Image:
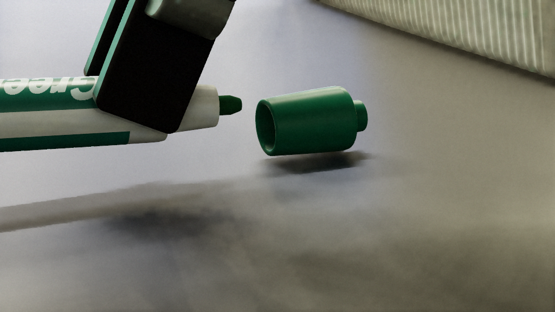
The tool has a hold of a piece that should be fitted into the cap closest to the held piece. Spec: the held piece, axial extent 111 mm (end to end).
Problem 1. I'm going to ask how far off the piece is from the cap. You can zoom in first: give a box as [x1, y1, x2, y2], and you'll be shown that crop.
[160, 0, 340, 180]
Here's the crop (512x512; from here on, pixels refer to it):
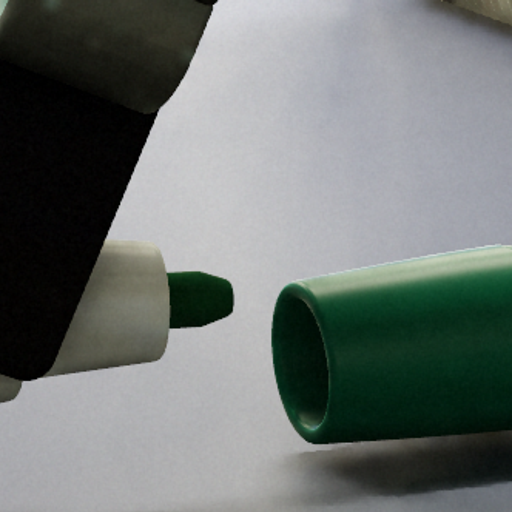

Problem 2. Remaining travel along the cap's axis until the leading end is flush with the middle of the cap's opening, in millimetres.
8.4 mm

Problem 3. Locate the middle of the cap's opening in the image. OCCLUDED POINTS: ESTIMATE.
(302,363)

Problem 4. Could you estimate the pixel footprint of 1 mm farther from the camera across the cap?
3.6

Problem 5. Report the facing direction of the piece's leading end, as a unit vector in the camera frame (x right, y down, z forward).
[0.96, -0.06, 0.28]

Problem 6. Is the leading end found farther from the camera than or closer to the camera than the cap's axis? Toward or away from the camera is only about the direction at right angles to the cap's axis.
closer

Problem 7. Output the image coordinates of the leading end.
(231,297)

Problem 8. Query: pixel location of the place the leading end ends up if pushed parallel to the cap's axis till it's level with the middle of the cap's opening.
(315,285)

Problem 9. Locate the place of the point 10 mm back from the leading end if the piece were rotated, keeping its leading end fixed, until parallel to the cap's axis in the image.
(128,311)

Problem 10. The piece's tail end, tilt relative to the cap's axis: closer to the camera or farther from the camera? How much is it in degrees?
farther, 4°

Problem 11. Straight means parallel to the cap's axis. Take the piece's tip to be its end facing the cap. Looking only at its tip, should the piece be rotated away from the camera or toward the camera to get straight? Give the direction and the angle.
Away from the camera, 4°
